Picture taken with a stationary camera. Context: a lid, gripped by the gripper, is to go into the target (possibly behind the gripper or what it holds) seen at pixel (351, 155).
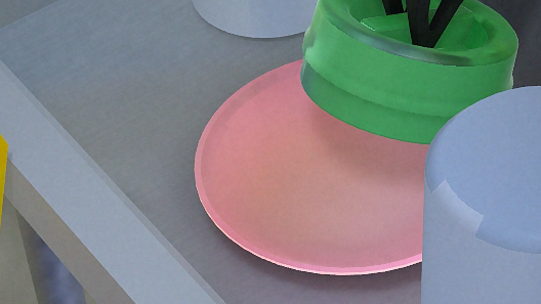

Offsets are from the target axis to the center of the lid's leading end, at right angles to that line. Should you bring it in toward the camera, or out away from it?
In toward the camera

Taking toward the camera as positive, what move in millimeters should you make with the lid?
18.2 mm

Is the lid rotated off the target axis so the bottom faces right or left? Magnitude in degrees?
16° left

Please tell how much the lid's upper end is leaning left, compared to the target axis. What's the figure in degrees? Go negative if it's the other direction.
-16

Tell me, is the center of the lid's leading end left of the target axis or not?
No

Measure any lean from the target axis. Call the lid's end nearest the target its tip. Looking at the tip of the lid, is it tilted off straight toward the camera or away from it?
Toward

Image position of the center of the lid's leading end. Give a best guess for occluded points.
(398, 97)

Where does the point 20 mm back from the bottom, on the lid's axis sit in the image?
(406, 68)

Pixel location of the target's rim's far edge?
(347, 55)

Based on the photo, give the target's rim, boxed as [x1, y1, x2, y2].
[201, 56, 504, 267]

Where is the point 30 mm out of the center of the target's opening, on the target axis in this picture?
(349, 120)

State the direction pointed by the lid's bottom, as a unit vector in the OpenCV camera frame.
[-0.18, 0.87, 0.46]

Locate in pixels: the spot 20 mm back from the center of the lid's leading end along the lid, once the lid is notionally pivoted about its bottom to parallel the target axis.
(397, 72)

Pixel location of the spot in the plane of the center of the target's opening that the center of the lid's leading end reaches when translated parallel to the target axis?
(400, 132)
